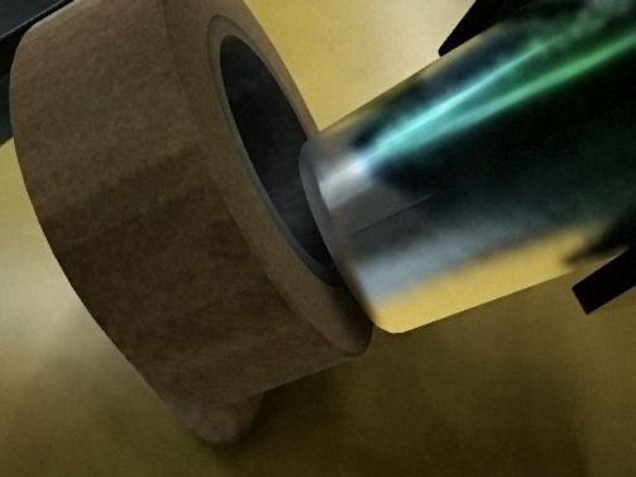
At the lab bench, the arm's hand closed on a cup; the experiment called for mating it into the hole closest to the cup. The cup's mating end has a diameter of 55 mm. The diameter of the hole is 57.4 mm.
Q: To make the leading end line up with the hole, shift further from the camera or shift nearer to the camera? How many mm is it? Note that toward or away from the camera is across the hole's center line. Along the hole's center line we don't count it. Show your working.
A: Leading end at [342, 241], hole at [286, 152]
Gap along the axis ≈ 1.9 mm
Pushed straight in, it lands at [335, 244]
Its miss has a component of 7.6 px further from the camera
Scale that way ≈ 0.99 px/mm
Offset = 7.6 / 0.99 = 7.7 mm
So: 7.7 mm nearer
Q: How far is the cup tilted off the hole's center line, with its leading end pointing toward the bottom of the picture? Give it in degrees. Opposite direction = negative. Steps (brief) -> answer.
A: Leading end at [342, 241]
50 mm back along its center line: [537, 147]
If it were straight, that would be at [543, 157]
The difference has a component of 10.4 px toward the top of the picture
At about 4.41 px/mm, that's 10.4 / 4.41 = 2.4 mm
Its rear end leans asin(2.4 / 50) = 3° that way, so its leading end points toward the bottom of the picture
So: 3
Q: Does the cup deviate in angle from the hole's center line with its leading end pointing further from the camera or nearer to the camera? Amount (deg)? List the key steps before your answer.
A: If it were straight, the cup would be seen about 77° from end-on
It's seen about 80° from end-on
Its rear end leans 80 - 77 = 3° further from the camera, so its leading end points nearer to the camera
So: 3° nearer
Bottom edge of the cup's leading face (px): [385, 329]
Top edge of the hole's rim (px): [235, 36]
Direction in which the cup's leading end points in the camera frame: [-0.88, 0.43, 0.21]
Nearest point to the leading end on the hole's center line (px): [293, 148]
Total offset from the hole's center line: 25.8 mm
